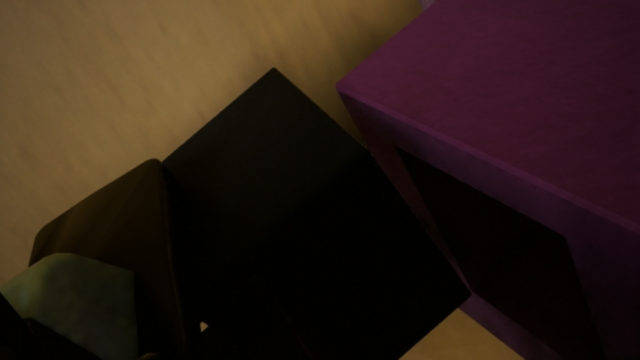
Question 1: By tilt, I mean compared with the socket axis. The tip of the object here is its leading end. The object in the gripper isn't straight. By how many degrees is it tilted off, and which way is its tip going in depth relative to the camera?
9°, tip toward the camera

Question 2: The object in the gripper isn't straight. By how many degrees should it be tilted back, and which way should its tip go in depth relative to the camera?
9°, tip away from the camera

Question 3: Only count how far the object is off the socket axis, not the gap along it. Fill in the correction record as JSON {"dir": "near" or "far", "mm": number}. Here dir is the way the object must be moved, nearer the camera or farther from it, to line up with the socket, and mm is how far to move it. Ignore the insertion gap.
{"dir": "near", "mm": 2.6}

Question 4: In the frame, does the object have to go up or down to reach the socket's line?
It has to go down in the frame.

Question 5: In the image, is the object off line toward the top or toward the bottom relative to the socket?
Toward the top

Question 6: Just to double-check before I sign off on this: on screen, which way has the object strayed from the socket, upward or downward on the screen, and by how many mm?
Upward, 22.7 mm
